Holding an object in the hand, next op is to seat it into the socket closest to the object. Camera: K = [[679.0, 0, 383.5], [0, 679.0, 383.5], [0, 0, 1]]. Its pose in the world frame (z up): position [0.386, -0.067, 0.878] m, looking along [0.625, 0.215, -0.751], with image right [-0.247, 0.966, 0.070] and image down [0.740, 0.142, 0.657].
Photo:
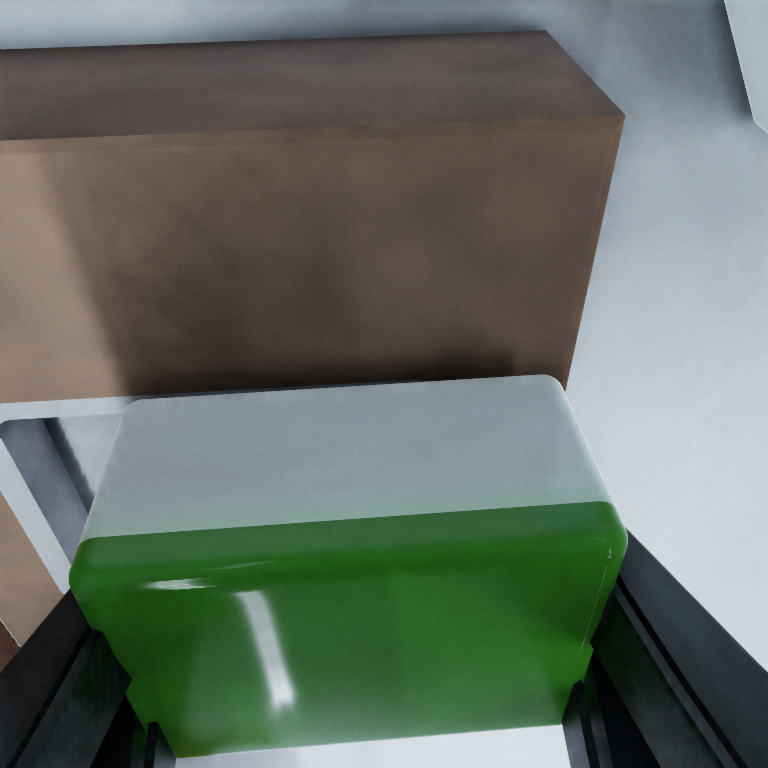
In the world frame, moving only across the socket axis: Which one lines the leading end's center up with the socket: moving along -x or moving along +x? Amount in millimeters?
12.8 mm +x
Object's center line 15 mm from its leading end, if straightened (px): (356, 582)
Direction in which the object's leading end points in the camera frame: [-0.08, -0.62, 0.78]

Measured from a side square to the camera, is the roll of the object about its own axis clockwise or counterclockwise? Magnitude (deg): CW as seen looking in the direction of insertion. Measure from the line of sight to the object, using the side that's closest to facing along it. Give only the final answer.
1 deg counterclockwise

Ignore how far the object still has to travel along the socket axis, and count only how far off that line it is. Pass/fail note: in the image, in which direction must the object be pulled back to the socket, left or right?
Left

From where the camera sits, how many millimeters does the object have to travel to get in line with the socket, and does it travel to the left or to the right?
17.3 mm, to the left

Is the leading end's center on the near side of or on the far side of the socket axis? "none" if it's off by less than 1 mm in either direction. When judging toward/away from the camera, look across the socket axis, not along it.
Near side

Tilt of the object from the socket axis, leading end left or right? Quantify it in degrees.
0 deg

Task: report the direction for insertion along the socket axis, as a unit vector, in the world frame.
[0.00, 0.00, -1.00]

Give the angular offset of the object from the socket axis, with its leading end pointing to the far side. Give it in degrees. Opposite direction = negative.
3

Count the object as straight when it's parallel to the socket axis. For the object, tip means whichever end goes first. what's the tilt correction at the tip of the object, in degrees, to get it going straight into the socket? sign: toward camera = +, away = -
+3°

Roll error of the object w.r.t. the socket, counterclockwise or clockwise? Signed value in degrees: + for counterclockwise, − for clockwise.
0
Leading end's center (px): (352, 486)

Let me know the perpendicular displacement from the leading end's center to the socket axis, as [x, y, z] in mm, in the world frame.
[12.8, -15.9, 0.0]
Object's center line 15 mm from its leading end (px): (356, 579)
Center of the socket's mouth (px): (227, 504)

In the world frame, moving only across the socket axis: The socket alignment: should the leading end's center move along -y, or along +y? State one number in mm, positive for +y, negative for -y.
-15.9
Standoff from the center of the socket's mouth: 5.0 mm
